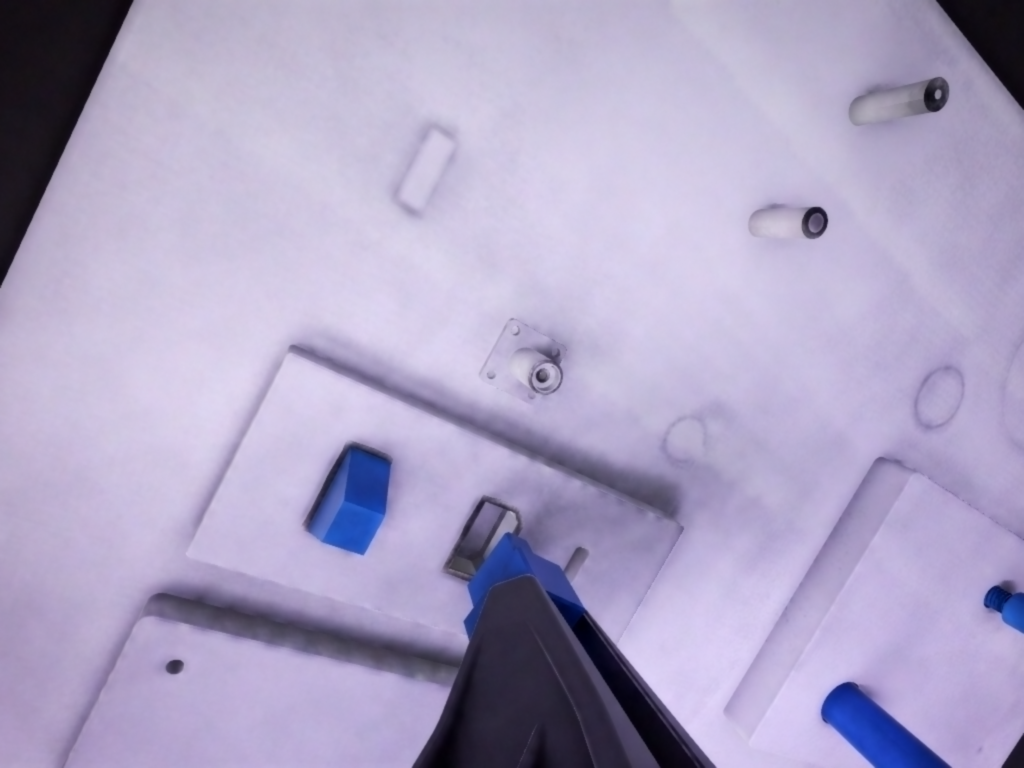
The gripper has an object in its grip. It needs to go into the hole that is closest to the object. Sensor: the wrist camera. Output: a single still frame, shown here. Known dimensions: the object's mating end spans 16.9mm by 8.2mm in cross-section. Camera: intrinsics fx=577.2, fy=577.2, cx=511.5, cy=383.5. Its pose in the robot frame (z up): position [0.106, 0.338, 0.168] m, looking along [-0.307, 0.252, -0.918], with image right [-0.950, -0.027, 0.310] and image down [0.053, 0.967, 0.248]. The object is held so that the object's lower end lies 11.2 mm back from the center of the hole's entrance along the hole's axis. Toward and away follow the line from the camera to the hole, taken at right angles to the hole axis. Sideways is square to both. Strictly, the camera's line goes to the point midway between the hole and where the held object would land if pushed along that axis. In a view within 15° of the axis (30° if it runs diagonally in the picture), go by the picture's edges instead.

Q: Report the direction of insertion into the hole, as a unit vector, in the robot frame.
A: [0.00, 0.00, -1.00]
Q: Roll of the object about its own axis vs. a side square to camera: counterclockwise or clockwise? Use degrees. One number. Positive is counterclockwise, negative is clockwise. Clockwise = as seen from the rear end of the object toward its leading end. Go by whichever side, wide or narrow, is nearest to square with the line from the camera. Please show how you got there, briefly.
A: Across its leading end, its midline runs from [479, 593] to [520, 537]
Square to the camera, that would run from [466, 581] to [532, 550]
So it's rolled about 35° counterclockwise
So: 35
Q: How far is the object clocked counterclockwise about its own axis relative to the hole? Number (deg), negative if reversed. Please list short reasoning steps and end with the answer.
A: Across its leading end, its midline runs from [479, 593] to [520, 537]
Matched to the hole, that would run from [482, 594] to [517, 536]
So it's rolled about 5° clockwise
So: -5
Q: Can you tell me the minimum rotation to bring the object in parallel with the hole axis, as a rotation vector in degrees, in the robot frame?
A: [3, -3, 0]
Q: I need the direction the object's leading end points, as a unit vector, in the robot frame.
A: [-0.04, -0.05, -1.00]
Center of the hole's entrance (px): [486, 542]
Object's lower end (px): [499, 565]
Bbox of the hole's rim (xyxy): [450, 502, 517, 578]
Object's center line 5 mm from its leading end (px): [505, 578]
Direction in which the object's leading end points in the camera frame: [-0.27, -0.30, 0.92]
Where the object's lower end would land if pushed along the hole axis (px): [486, 541]
